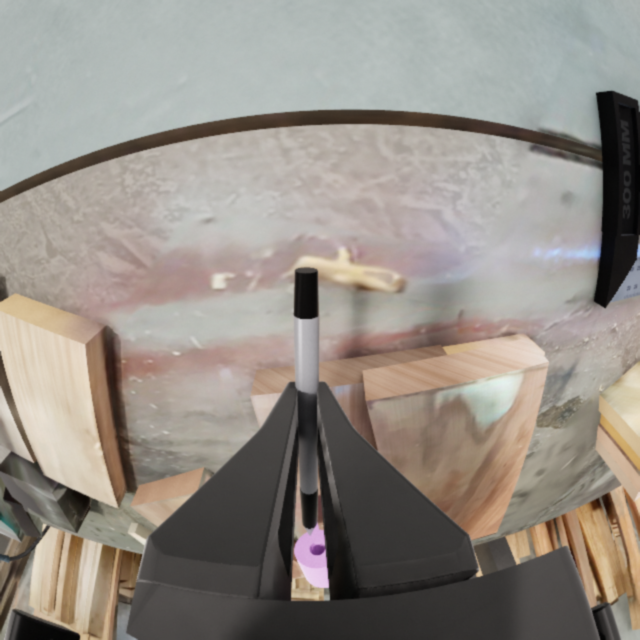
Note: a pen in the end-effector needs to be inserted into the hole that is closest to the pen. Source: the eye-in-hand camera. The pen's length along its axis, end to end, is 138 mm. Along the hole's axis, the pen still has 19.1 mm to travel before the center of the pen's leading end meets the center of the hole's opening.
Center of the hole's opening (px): (317, 548)
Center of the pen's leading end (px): (310, 534)
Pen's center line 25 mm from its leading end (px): (309, 511)
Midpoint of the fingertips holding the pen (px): (307, 394)
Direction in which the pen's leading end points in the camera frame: [-0.01, 0.91, 0.41]
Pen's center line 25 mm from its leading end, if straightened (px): (302, 512)
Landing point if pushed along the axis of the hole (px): (314, 548)
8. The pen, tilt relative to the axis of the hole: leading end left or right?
Left
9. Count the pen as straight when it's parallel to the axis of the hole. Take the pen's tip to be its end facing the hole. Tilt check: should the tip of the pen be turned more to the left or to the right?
right
